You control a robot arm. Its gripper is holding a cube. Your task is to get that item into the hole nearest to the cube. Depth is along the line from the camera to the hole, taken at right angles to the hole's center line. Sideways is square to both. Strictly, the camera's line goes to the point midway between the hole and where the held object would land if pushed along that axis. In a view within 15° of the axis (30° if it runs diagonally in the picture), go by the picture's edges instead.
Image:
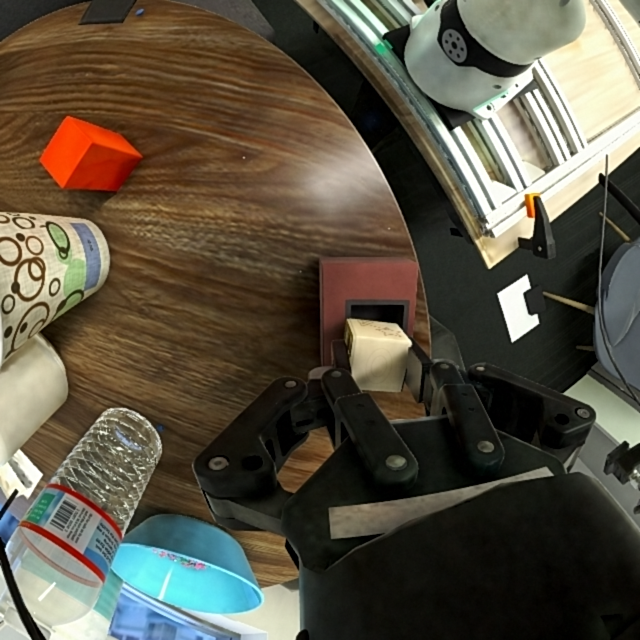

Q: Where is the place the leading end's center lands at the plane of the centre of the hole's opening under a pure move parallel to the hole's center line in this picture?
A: [368, 342]

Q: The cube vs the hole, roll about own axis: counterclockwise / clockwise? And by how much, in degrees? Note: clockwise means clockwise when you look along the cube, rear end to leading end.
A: clockwise, 6 deg

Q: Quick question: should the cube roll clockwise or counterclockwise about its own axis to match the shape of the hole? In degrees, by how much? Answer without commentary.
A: counterclockwise, 6 deg

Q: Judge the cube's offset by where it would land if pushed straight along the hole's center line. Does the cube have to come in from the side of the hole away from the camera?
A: Yes

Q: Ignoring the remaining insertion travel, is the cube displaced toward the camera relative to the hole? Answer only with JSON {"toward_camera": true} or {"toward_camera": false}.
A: {"toward_camera": false}

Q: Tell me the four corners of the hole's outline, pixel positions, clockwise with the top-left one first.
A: [350, 304], [404, 303], [400, 353], [349, 356]

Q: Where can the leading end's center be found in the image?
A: [368, 344]

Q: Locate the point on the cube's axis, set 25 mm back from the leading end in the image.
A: [376, 363]

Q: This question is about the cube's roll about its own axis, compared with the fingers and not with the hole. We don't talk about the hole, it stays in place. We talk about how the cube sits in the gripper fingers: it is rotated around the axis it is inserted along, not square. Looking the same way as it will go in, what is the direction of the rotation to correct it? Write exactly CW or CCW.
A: CCW

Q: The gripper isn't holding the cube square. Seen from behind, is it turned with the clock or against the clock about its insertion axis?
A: It's turned with the clock.

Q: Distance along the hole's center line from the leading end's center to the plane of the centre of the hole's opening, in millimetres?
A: 1.9 mm

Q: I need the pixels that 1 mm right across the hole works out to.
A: 1.7

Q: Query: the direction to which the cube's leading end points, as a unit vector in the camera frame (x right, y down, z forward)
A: [-0.03, -0.33, 0.94]

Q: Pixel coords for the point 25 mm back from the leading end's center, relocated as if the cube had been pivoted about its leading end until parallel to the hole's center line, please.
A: [378, 363]

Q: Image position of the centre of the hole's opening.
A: [377, 330]

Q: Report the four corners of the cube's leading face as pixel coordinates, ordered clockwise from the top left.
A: [346, 317], [398, 321], [389, 368], [339, 365]

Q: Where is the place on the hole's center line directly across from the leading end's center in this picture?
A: [377, 331]
